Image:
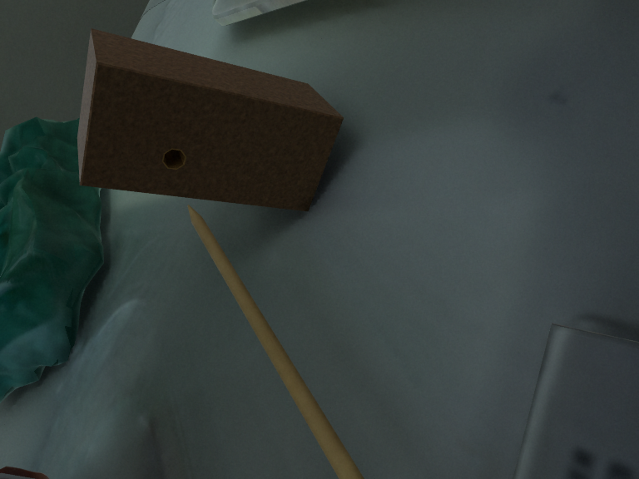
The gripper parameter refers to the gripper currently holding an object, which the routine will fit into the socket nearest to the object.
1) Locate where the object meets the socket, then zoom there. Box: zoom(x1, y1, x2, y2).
zoom(110, 130, 260, 280)
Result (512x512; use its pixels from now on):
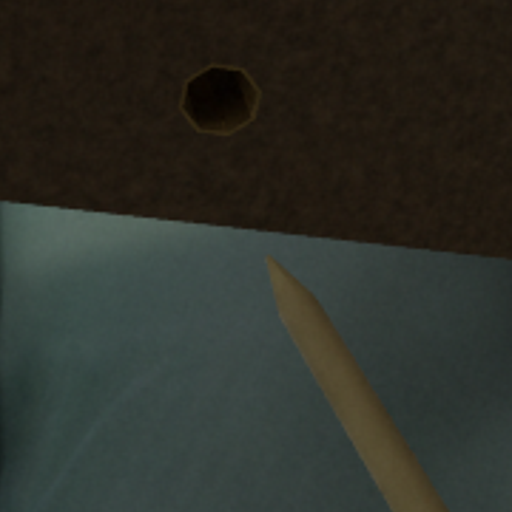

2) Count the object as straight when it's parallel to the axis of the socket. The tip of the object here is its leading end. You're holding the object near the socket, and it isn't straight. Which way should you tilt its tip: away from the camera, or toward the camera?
toward

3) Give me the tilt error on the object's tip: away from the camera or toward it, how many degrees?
Away from the camera, 2.0°

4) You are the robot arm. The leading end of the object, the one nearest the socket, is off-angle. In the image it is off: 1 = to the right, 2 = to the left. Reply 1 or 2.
2

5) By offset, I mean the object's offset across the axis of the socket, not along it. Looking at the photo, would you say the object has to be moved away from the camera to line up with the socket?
No

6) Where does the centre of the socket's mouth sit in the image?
[220, 100]

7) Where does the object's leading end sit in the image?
[268, 257]

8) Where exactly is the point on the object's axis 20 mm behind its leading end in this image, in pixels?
[323, 348]

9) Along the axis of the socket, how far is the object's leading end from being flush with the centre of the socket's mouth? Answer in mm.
30.6 mm

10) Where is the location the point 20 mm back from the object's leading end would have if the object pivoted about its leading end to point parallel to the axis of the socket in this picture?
[305, 361]

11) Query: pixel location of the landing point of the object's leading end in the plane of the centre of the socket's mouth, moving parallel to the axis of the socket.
[222, 127]
